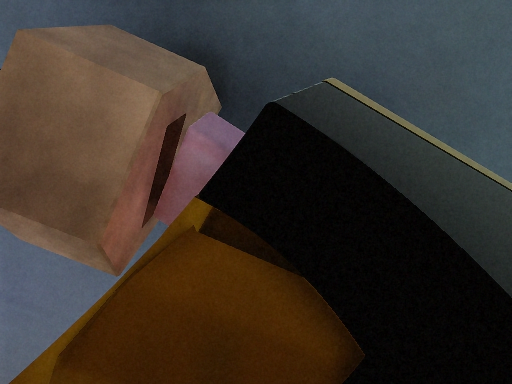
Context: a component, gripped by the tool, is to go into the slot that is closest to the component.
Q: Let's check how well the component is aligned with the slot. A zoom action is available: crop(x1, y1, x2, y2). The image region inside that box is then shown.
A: crop(20, 50, 330, 360)
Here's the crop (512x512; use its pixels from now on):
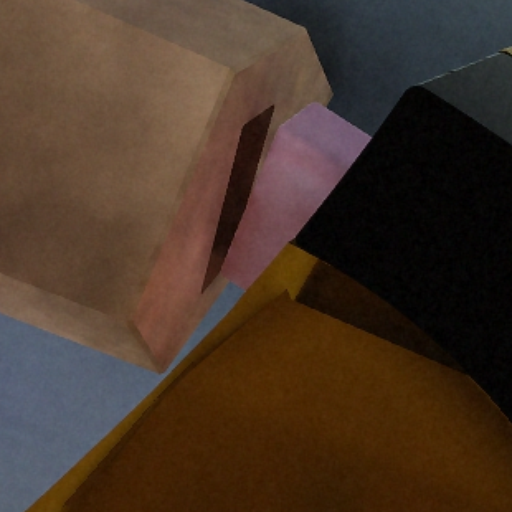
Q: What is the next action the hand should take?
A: Swing the component's tail end 10 degrees toward the top of the picture, pivoting on its leading end. Turn it 7 degrees clockwise, as seen from its tail end. Shift the component 3.1 mm toward the bottom of the picture and 5.7 mm away from the viewer. Then push it straight in.
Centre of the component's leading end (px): (261, 191)
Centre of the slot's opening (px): (236, 203)
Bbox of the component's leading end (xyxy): [212, 93, 315, 278]
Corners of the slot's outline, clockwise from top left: (242, 126), (277, 97), (231, 256), (197, 302)
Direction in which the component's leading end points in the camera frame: [-0.84, -0.54, -0.04]
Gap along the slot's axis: 3.9 mm
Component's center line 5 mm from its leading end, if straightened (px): (292, 204)
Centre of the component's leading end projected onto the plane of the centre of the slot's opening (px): (236, 181)
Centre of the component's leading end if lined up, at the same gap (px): (259, 212)
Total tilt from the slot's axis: 10 degrees
